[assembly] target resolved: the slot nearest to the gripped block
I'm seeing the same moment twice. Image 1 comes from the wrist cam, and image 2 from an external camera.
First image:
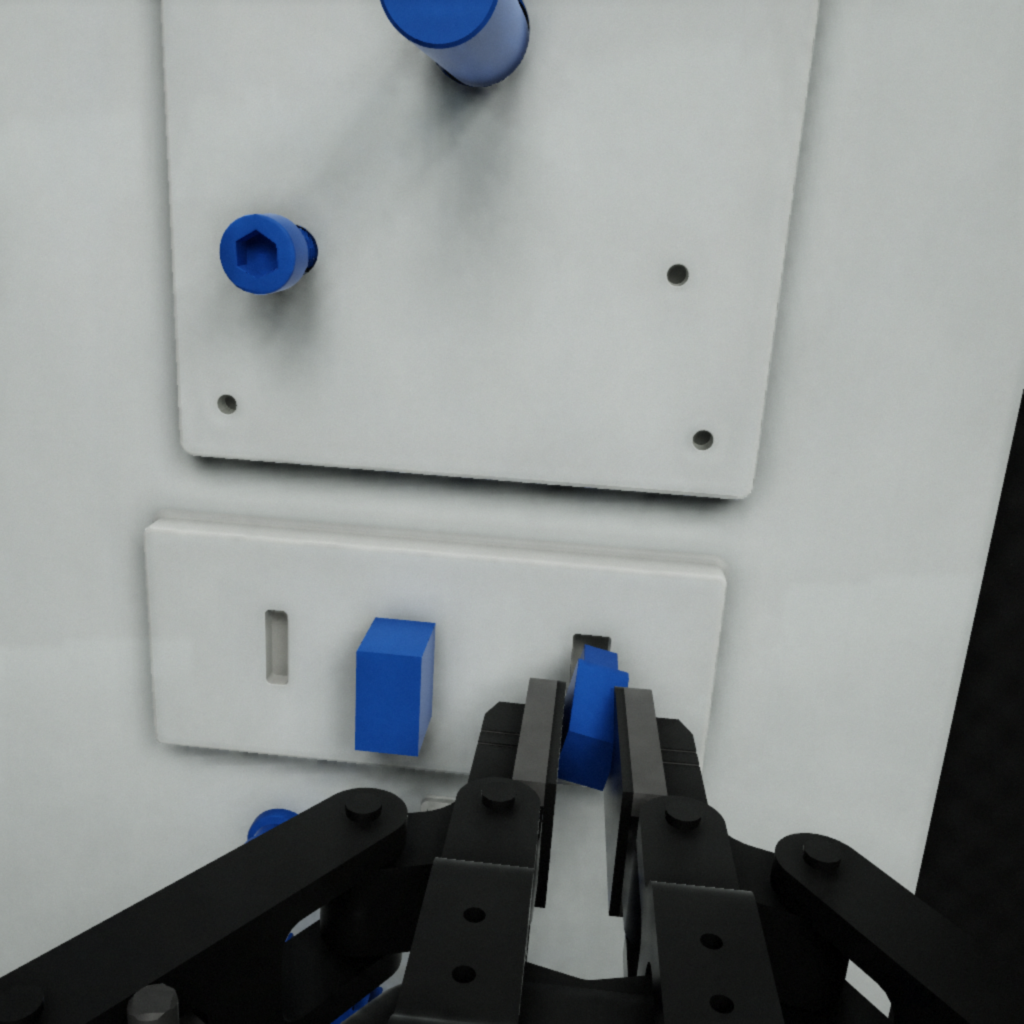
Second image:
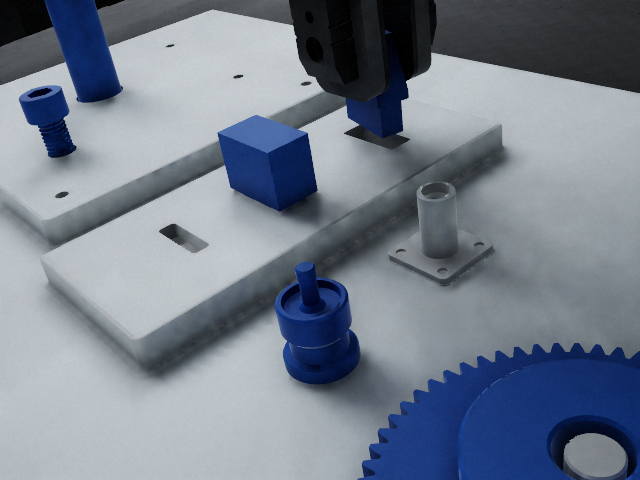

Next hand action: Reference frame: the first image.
Twist the gripped block 14° counterclockwise, as seen from its tail end. Then guide it straight in.
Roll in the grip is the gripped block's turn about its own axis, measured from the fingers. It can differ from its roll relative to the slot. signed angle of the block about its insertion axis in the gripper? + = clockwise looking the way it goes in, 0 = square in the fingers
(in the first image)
+12°
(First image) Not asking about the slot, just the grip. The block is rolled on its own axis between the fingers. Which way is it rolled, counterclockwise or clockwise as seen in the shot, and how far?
Clockwise, 12°
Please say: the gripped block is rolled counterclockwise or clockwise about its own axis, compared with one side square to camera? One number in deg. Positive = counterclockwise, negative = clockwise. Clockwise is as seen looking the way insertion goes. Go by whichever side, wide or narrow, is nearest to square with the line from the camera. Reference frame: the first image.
-16
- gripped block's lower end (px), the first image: (587, 688)
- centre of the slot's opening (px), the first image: (588, 680)
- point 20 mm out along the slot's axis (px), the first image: (586, 730)
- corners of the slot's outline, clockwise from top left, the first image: (572, 635), (610, 637), (604, 723), (567, 721)
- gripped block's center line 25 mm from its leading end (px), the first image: (585, 758)
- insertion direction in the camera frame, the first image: [0.09, -0.30, 0.95]
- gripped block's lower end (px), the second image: (374, 124)
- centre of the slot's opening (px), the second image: (376, 135)
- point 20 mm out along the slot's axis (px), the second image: (368, 67)
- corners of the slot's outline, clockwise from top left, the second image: (343, 133), (361, 123), (411, 138), (392, 148)
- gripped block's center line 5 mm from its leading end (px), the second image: (373, 107)
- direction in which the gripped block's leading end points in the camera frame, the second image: [0.12, 0.83, 0.54]
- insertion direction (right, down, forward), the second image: [0.15, 0.83, 0.53]
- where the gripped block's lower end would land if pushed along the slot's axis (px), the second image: (376, 136)
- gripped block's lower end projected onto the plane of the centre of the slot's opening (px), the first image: (587, 680)
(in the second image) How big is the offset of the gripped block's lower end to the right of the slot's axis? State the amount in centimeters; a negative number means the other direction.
0.0
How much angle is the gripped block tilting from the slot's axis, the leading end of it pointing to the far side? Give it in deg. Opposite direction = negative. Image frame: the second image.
1
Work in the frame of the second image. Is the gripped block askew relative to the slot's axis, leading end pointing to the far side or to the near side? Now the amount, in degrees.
far side, 1°
